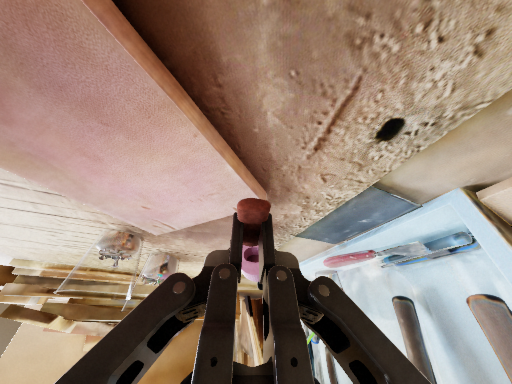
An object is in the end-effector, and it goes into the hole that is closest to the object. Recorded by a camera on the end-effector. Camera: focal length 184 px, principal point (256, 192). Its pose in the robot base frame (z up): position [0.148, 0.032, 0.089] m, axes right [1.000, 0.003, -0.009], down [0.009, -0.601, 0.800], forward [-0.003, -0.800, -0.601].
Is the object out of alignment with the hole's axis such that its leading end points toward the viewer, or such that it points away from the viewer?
Toward

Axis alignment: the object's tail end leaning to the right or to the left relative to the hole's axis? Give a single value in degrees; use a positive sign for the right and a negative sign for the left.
9.6

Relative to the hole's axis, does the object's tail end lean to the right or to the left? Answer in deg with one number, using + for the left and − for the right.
-9.6

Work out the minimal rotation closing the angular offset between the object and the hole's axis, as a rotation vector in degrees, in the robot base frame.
[8, 1, 8]

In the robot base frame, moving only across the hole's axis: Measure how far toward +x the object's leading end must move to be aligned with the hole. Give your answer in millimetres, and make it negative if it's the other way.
-0.3

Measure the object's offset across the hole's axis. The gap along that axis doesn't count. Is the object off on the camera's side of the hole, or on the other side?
the camera's side

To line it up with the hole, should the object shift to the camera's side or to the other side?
the other side

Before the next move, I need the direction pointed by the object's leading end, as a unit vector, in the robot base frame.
[-0.07, -0.99, 0.14]
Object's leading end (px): (250, 239)
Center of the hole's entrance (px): (255, 254)
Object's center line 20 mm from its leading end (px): (251, 224)
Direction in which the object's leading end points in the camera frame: [-0.08, 0.70, 0.71]
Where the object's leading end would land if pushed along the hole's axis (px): (255, 263)
